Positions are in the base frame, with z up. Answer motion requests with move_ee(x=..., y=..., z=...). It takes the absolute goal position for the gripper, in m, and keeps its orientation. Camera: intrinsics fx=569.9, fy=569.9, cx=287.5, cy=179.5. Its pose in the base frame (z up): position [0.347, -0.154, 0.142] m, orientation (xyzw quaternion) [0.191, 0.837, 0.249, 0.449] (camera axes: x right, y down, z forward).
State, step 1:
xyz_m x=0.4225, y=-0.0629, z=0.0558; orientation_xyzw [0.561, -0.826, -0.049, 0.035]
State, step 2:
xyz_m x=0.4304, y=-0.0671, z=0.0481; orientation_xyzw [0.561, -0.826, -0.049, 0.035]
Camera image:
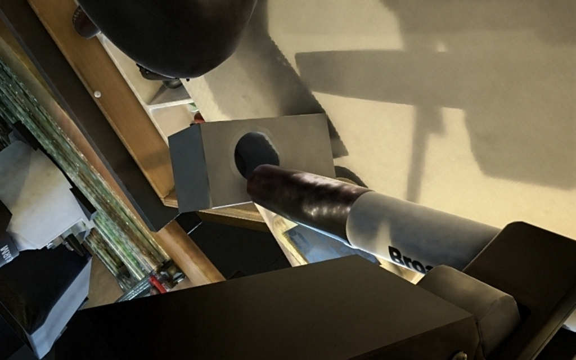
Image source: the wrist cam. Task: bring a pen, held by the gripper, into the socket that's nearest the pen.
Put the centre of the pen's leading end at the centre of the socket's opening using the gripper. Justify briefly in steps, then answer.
Now at x=0.4304, y=-0.0671, z=0.0481
Move by x=0.0068, y=-0.0074, z=-0.0086
x: 0.4304 + 0.0068 = 0.4372
y: -0.0671 - 0.0074 = -0.0745
z: 0.0481 - 0.0086 = 0.0395
Final answer: move_ee(x=0.4372, y=-0.0745, z=0.0395)
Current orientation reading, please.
[0.561, -0.826, -0.049, 0.035]
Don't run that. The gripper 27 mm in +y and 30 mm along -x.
move_ee(x=0.4004, y=-0.0401, z=0.0481)
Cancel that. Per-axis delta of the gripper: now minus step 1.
x=0.0079, y=-0.0042, z=-0.0077
